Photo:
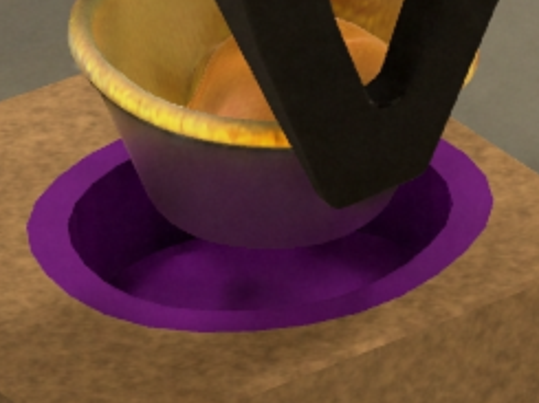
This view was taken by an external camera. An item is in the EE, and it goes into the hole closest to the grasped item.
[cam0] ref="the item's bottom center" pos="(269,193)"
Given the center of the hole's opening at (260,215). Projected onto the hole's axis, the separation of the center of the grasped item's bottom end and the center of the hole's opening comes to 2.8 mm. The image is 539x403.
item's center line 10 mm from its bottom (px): (271,126)
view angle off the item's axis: 60°
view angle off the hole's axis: 61°
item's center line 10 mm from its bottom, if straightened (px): (264,125)
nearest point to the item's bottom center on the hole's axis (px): (259,195)
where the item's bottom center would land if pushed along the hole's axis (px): (271,212)
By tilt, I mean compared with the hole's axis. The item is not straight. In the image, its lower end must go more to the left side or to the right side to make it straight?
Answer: right
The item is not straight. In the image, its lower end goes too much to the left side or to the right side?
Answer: left
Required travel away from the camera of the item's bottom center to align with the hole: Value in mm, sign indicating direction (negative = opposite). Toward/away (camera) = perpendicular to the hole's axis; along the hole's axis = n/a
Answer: -0.3
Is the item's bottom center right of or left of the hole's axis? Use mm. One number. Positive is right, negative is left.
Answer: 1.4
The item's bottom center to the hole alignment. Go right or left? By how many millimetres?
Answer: 1.4 mm left
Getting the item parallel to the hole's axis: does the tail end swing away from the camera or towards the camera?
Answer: away
